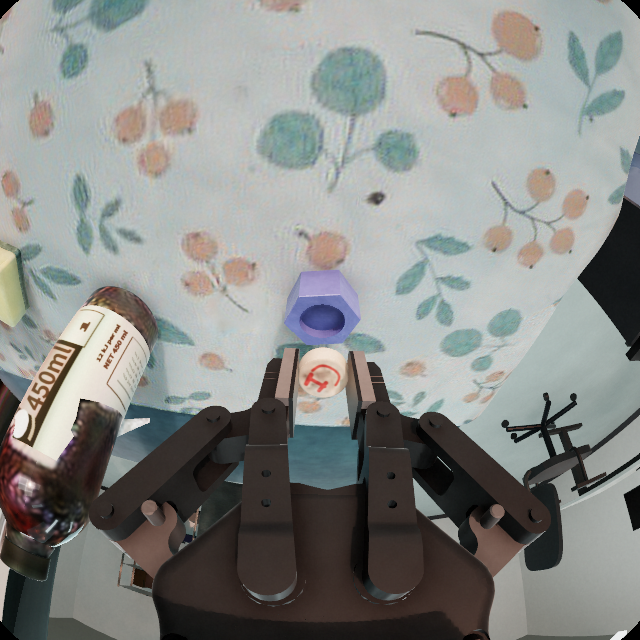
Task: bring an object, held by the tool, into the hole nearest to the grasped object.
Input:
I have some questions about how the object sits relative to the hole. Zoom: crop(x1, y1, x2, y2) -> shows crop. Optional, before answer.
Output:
crop(240, 260, 390, 410)
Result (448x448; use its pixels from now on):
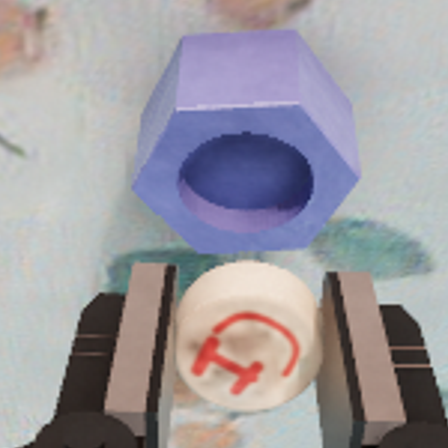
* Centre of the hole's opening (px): [245, 185]
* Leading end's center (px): [248, 320]
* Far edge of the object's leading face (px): [247, 376]
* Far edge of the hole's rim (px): [245, 232]
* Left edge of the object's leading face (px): [176, 319]
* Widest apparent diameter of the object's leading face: 144 px
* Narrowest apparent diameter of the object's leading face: 118 px
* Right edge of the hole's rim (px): [313, 185]
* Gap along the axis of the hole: 31.8 mm
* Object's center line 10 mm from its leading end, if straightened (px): [248, 370]
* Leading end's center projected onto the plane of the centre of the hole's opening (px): [248, 185]
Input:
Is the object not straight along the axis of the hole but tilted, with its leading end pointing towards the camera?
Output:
No
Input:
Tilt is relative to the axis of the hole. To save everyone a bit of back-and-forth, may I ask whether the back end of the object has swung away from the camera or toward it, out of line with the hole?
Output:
Toward
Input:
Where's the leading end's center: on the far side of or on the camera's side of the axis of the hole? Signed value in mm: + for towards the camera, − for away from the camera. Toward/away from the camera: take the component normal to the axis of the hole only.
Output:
-0.2
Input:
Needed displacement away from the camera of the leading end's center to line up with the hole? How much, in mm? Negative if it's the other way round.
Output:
-0.2
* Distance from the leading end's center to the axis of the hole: 0.6 mm
